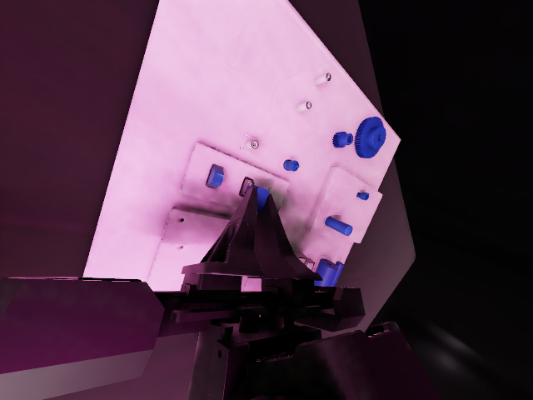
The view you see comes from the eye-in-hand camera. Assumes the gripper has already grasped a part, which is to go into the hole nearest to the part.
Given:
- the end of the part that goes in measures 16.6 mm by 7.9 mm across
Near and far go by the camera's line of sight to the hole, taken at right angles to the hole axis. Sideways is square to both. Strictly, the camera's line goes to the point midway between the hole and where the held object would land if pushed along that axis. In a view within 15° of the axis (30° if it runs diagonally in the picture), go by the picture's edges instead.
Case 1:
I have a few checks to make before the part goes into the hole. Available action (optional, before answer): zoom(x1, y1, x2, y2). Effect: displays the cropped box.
zoom(210, 150, 310, 250)
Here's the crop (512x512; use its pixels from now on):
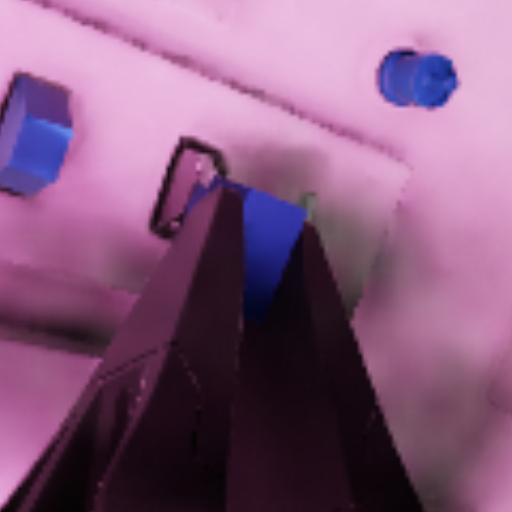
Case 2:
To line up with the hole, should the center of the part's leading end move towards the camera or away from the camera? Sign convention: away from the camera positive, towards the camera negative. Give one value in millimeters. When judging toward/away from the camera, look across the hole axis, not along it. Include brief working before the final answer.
Leading end at x=196, y=227, hole at x=190, y=193
Gap along the axis ≈ 19.4 mm
Pushed straight in, it lands at x=164, y=206
Its miss has a component of 15.7 px towards the camera
Scale that way ≈ 4.27 px/mm
Offset = 15.7 / 4.27 = 3.7 mm
So: +3.7
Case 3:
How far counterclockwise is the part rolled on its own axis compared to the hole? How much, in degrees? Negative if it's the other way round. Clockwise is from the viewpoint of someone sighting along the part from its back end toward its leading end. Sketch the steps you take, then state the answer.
Across its leading end, its midline runs from x=181, y=267 to x=212, y=188
Matched to the hole, that would run from x=182, y=267 to x=210, y=187
So it's rolled about 3° clockwise
So: -3
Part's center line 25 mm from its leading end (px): x=253, y=255
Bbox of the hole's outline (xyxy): [158, 150, 218, 234]
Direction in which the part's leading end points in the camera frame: [-0.48, -0.22, 0.85]
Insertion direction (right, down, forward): [-0.46, -0.27, 0.85]
